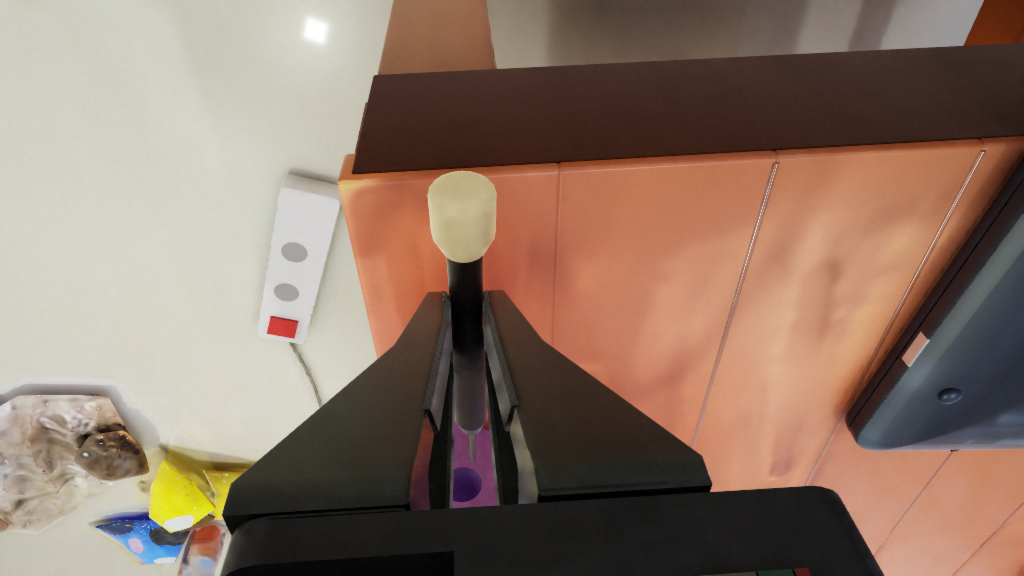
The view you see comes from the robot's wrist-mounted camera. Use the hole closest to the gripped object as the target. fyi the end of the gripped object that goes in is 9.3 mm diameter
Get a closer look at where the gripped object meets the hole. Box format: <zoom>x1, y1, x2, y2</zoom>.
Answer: <zoom>380, 390, 540, 550</zoom>
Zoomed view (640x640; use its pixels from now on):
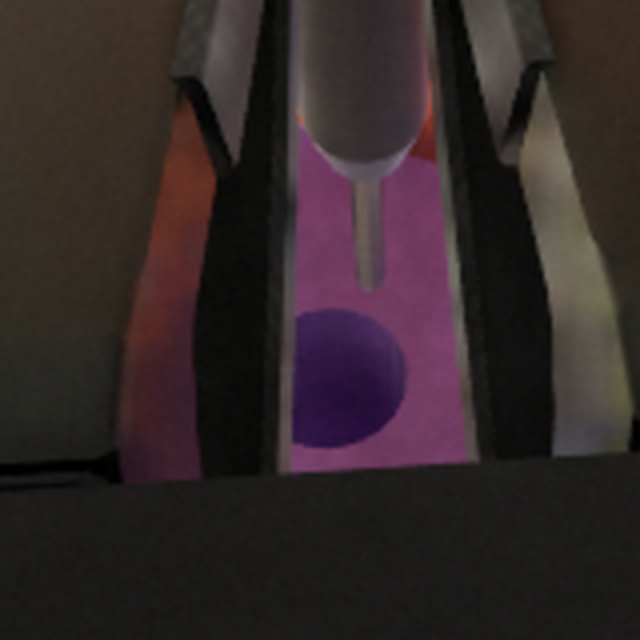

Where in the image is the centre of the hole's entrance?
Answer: (329, 377)

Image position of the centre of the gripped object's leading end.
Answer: (371, 291)

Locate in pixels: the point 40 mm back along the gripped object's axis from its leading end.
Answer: (360, 21)

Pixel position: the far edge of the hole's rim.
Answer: (327, 308)

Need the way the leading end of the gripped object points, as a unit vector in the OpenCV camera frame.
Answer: [-0.03, 0.66, 0.75]

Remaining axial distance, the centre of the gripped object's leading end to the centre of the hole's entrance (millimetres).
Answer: 14.1 mm

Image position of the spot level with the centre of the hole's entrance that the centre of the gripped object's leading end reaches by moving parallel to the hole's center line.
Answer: (374, 389)

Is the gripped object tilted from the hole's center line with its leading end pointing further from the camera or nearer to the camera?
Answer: further

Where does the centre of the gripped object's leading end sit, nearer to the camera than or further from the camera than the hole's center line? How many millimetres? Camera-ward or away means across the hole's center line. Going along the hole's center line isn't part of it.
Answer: nearer, 1.4 mm

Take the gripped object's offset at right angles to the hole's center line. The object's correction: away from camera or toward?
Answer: Away from the camera.
